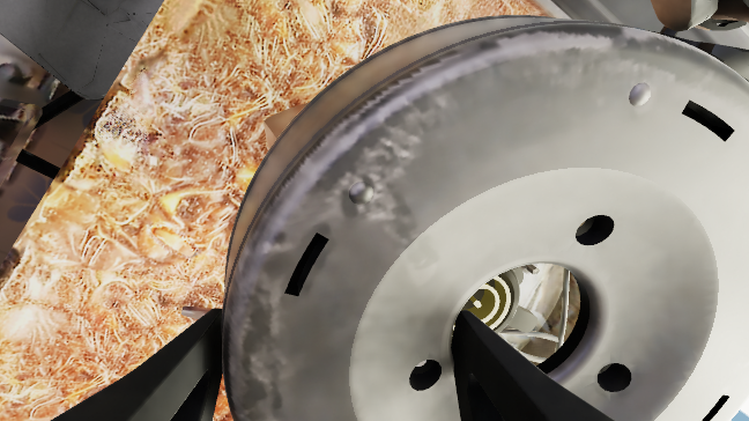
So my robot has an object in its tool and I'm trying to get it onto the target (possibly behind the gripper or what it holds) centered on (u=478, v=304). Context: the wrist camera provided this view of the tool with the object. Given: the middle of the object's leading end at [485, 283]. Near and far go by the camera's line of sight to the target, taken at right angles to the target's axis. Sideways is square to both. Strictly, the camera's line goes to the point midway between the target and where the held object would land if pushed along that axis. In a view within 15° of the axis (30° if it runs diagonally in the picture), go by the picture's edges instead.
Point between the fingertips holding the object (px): [339, 328]
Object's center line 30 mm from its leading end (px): [541, 353]
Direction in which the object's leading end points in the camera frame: [-0.15, -0.32, 0.94]
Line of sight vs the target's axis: 43 degrees
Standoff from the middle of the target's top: 17.3 mm
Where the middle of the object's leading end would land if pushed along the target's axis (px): [459, 257]
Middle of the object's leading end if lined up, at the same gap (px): [505, 334]
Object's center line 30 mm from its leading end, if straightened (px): [549, 346]

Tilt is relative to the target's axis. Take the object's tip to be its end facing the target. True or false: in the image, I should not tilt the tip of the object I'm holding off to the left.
False

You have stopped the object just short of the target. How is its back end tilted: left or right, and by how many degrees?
Left, 5°

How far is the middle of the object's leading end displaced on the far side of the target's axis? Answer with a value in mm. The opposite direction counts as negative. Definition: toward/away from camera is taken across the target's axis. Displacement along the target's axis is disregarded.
-20.5
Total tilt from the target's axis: 5 degrees
